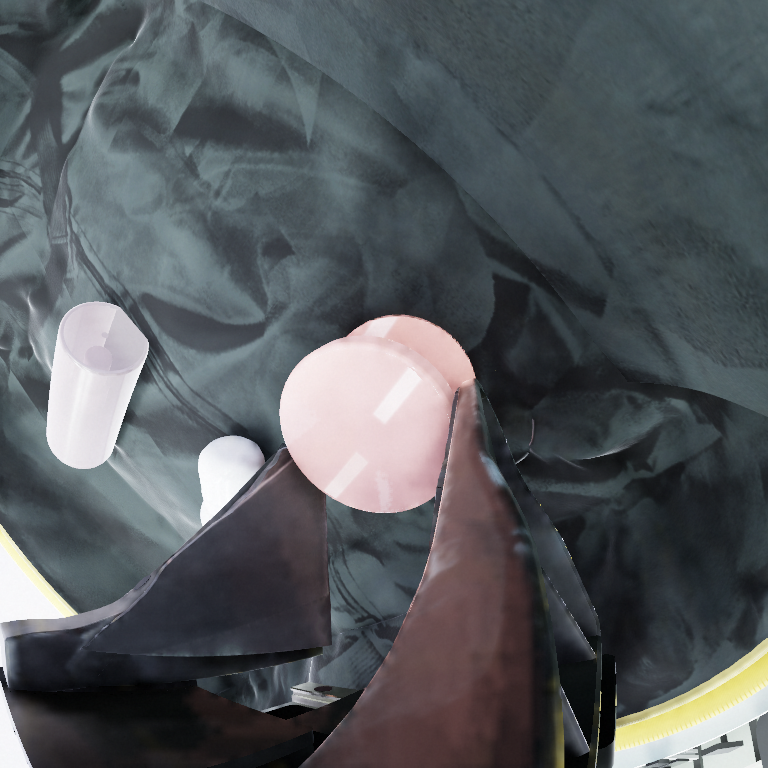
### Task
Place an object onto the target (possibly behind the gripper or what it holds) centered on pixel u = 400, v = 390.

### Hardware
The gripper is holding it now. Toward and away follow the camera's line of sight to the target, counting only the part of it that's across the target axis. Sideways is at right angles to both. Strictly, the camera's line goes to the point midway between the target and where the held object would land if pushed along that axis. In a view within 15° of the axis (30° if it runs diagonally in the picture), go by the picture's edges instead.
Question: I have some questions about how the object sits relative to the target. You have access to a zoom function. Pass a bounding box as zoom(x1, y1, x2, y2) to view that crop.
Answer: zoom(260, 260, 560, 560)
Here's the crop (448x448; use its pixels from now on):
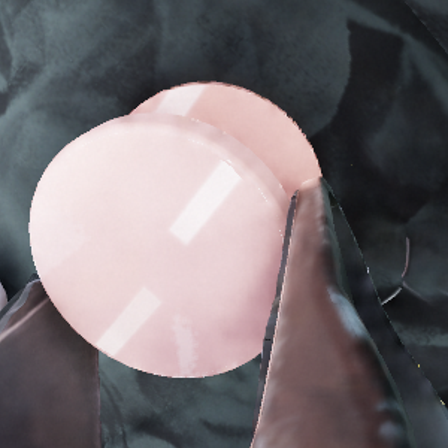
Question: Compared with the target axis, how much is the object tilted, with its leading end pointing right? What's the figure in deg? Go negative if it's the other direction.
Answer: 5
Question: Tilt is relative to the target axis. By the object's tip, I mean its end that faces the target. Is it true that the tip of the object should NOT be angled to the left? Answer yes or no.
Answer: no
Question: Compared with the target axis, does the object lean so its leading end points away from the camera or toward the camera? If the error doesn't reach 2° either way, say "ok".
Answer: ok
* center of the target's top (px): (209, 194)
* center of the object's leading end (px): (165, 247)
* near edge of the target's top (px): (262, 97)
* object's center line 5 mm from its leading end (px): (156, 258)
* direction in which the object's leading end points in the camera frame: [0.31, -0.34, 0.89]
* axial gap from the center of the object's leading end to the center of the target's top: 29.6 mm
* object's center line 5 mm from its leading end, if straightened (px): (158, 259)
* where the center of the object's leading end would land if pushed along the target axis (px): (197, 189)
